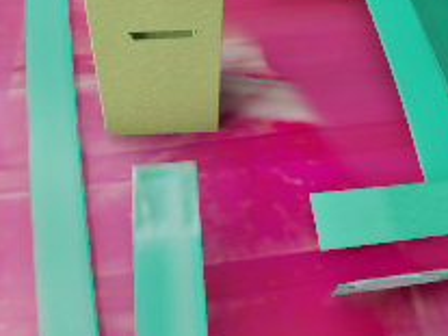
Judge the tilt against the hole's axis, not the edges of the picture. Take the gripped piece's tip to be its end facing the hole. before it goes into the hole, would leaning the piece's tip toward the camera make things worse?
yes
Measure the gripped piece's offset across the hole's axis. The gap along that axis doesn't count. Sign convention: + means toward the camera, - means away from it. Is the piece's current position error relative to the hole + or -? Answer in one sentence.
The error is -.
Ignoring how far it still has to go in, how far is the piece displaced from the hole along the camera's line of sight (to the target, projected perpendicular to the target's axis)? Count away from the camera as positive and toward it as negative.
+14.1 mm
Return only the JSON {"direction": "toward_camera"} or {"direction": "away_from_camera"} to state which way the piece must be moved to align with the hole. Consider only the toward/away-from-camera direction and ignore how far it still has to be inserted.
{"direction": "toward_camera"}
